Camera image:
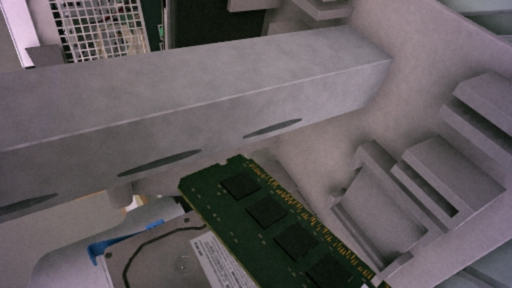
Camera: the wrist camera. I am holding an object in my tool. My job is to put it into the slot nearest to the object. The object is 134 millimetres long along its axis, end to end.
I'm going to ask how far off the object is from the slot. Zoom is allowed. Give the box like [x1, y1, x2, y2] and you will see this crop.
[70, 8, 350, 288]
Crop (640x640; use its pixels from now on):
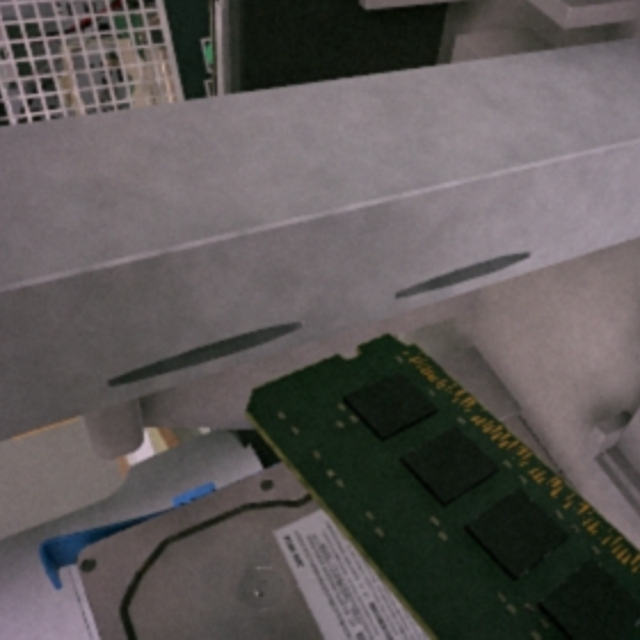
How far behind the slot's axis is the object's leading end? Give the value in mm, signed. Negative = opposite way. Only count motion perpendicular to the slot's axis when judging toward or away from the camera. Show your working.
Leading end at x=321, y=362, slot at x=212, y=351
Gap along the axis ≈ 14.0 mm
Pushed straight in, it lands at x=284, y=301
Its miss has a component of 11.1 px toward the viewer
Scale that way ≈ 3.72 px/mm
Offset = 11.1 / 3.72 = 3.0 mm
Final answer: -3.0
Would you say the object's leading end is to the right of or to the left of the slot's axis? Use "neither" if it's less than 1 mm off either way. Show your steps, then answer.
Leading end at x=321, y=362, slot at x=212, y=351
Gap along the axis ≈ 14.0 mm
Pushed straight in, it lands at x=284, y=301
Its miss has a component of 87.2 px to the right
Scale that way ≈ 6.24 px/mm
Offset = 87.2 / 6.24 = 14.0 mm
Final answer: right
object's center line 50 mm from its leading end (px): x=563, y=613
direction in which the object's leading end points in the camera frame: [-0.66, -0.58, 0.48]
